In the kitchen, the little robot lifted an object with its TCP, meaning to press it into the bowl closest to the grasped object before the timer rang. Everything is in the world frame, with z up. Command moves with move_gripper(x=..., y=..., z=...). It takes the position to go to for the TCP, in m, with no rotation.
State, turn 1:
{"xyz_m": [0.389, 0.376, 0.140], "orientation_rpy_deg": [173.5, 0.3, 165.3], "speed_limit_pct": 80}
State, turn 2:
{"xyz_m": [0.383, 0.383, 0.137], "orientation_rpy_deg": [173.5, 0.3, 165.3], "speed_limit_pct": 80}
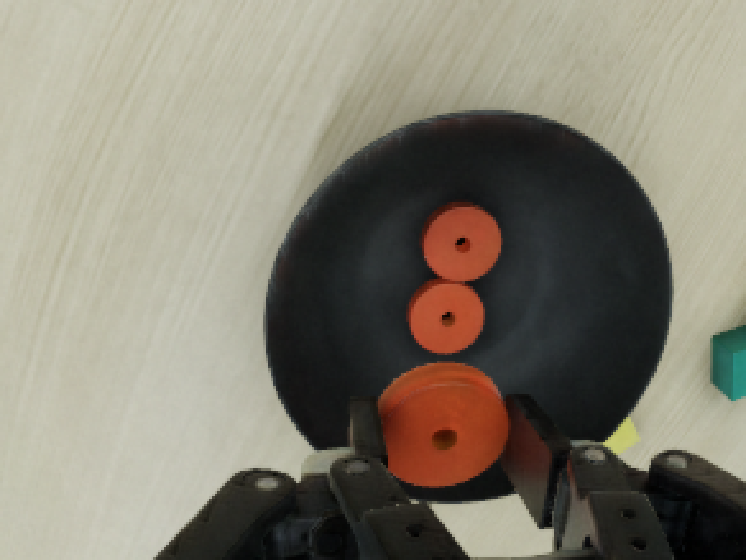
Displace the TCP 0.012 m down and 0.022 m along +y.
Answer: move_gripper(x=0.383, y=0.405, z=0.125)
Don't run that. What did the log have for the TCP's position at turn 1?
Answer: [0.389, 0.376, 0.140]
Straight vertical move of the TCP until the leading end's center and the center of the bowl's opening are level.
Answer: move_gripper(x=0.383, y=0.383, z=0.068)
